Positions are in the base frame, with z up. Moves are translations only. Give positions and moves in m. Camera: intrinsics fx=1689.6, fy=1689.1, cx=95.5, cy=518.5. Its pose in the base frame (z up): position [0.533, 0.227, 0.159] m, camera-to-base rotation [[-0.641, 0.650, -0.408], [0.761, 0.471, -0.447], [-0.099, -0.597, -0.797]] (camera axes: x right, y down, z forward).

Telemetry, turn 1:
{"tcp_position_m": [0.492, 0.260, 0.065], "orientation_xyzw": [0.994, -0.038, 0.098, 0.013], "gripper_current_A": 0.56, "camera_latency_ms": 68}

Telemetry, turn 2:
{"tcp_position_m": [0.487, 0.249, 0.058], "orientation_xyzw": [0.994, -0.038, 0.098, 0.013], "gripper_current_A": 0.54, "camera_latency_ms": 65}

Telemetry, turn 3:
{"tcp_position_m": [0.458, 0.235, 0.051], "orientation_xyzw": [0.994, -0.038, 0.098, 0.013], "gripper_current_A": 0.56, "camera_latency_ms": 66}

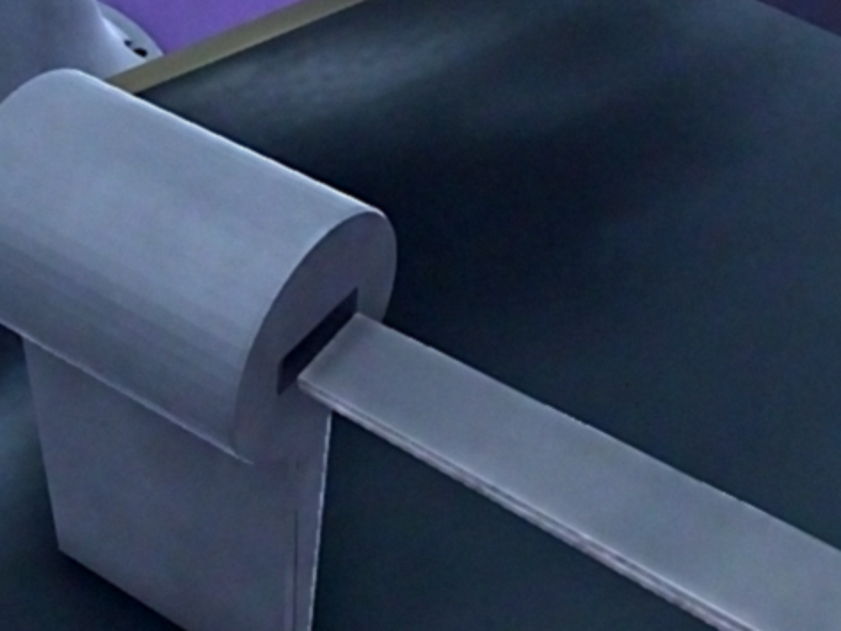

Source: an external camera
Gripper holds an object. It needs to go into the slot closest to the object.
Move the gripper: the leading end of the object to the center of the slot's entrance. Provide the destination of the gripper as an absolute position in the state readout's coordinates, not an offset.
[0.457, 0.233, 0.051]
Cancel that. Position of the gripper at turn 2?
[0.487, 0.249, 0.058]
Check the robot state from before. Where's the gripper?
[0.458, 0.235, 0.051]
